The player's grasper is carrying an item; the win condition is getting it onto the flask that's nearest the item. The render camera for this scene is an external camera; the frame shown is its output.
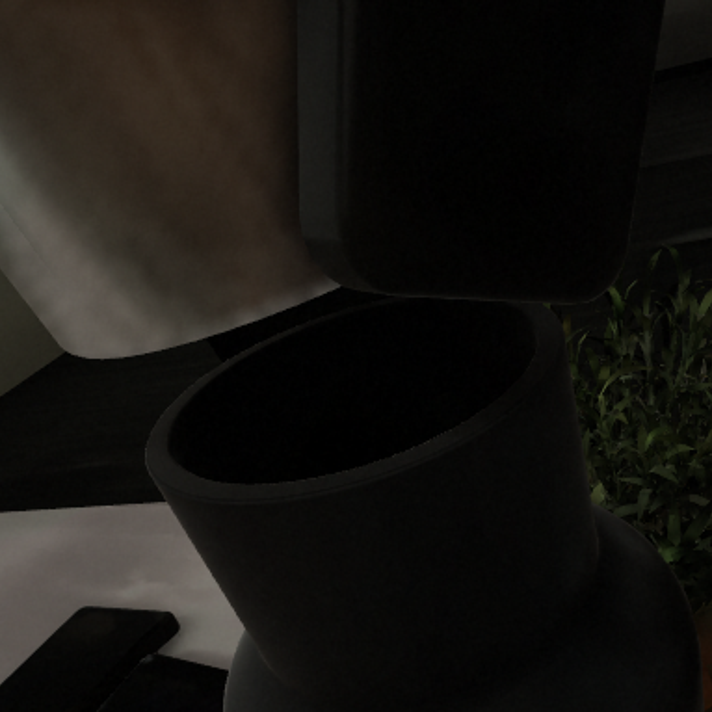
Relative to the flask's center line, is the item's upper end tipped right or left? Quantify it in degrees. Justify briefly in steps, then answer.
Bottom at x=332, y=209
10 mm back along its center line: x=281, y=96
If it were straight, that would be at x=293, y=91
The difference has a component of 12.9 px left
At about 11.23 px/mm, that's 12.9 / 11.23 = 1.1 mm
Its upper end leans asin(1.1 / 10) = 6° that way, so its bottom points right
So: 6 deg left
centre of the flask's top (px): x=351, y=373
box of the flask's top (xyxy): [142, 287, 566, 501]
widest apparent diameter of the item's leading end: 606 px
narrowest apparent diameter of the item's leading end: 116 px
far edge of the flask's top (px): x=333, y=311
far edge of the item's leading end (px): x=315, y=174
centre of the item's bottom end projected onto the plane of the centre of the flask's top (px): x=384, y=365
